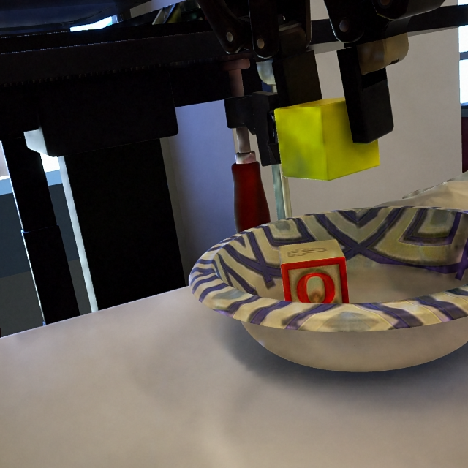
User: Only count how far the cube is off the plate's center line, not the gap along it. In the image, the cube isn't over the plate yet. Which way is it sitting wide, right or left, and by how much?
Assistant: Left, 8.4 mm
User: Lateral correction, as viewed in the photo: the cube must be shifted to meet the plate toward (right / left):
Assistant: Right
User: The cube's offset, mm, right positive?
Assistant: -8.4 mm
